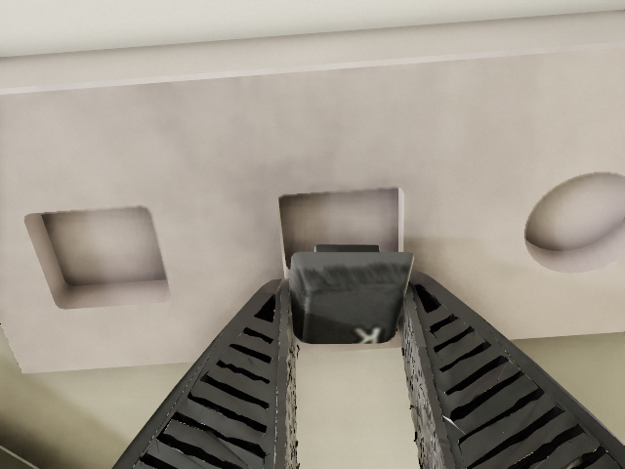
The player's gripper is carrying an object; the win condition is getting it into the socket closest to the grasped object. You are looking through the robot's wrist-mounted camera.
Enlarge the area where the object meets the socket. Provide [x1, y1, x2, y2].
[210, 140, 420, 350]
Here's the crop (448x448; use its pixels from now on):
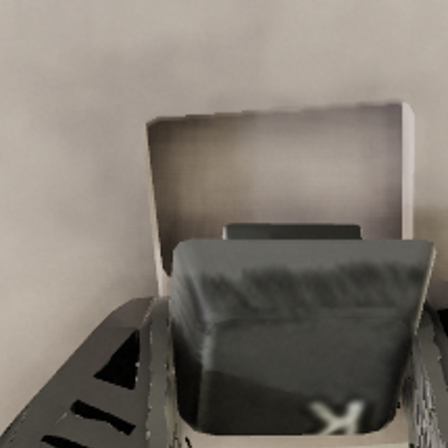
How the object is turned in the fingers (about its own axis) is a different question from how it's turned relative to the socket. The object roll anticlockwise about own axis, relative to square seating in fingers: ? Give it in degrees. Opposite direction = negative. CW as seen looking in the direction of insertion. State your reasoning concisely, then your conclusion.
Across its leading end, its midline runs from (218, 271) to (352, 271)
Square in the fingers, that would run from (218, 277) to (353, 265)
So it's rolled about 8° clockwise
Answer: -8
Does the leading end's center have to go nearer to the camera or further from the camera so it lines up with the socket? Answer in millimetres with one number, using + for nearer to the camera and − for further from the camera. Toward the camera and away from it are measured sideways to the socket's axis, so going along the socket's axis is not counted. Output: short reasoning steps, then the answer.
Leading end at (286, 271), socket at (282, 219)
Gap along the axis ≈ 3.7 mm
Pushed straight in, it lands at (282, 240)
Its miss has a component of 21.0 px further from the camera
Scale that way ≈ 10.54 px/mm
Offset = 21.0 / 10.54 = 2.0 mm
Answer: 2.0
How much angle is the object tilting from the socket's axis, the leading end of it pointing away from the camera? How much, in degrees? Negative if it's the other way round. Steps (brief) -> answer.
Leading end at (286, 271)
10 mm back along its center line: (300, 377)
If it were straight, that would be at (295, 361)
The difference has a component of 16.9 px further from the camera
At about 10.79 px/mm, that's 16.9 / 10.79 = 1.6 mm
Its rear end leans asin(1.6 / 10) = 9° that way, so its leading end points nearer to the camera
Answer: -9
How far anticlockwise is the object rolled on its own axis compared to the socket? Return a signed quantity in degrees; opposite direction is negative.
-8
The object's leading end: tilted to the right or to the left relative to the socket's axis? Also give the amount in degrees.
left, 1°
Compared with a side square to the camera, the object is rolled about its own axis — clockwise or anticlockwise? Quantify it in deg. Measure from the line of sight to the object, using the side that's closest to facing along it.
clockwise, 11°
